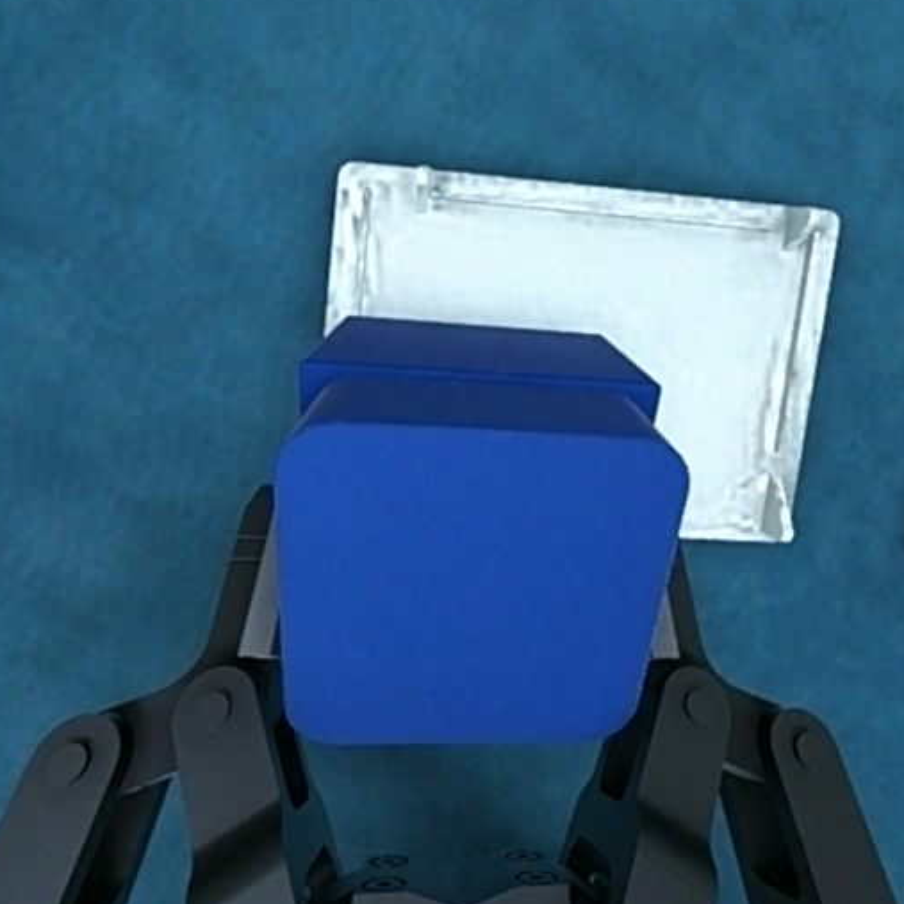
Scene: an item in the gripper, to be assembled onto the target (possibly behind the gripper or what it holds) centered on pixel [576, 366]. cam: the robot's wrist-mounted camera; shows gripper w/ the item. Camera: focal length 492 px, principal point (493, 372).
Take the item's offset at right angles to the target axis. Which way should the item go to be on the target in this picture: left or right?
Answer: right
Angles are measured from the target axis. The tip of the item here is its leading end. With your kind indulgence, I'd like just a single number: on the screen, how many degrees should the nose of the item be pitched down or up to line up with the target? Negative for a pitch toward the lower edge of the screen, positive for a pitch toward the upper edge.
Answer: -10.9°
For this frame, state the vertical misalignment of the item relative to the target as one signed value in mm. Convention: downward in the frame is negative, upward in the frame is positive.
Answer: -18.5 mm
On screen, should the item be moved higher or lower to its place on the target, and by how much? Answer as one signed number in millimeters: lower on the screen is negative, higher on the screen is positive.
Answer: +18.5 mm
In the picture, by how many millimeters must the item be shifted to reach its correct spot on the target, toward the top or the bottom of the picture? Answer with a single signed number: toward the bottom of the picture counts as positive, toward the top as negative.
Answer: -18.5 mm
